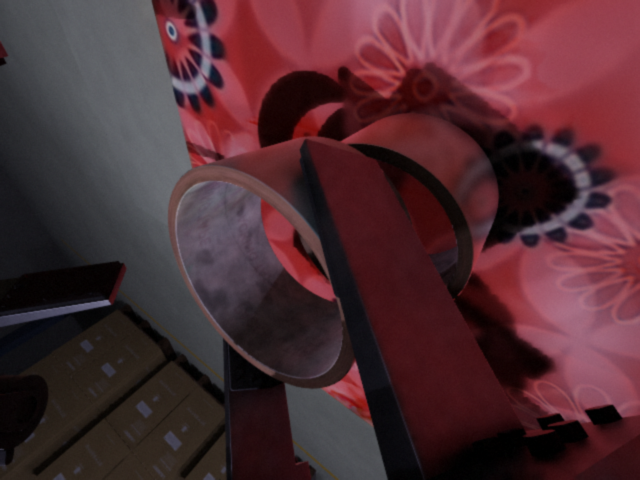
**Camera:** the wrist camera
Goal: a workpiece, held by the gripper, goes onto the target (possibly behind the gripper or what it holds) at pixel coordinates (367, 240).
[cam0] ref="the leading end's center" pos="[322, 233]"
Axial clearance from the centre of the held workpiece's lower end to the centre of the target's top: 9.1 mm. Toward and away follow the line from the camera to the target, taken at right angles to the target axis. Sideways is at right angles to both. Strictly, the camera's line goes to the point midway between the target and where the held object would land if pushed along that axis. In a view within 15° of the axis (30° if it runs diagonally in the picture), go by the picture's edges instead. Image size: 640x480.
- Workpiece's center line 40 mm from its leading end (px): [261, 278]
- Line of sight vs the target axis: 44 degrees
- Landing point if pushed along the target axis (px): [333, 224]

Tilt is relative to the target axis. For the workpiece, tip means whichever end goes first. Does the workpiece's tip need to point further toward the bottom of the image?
No

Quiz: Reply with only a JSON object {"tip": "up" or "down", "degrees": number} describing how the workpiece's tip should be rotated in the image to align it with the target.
{"tip": "up", "degrees": 3}

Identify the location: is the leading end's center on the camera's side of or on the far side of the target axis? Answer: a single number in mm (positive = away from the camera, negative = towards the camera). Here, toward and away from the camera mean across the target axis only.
8.9

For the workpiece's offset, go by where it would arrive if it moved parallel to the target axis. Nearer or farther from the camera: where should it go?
nearer

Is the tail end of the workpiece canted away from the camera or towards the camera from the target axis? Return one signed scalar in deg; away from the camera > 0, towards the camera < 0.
-6
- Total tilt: 7 degrees
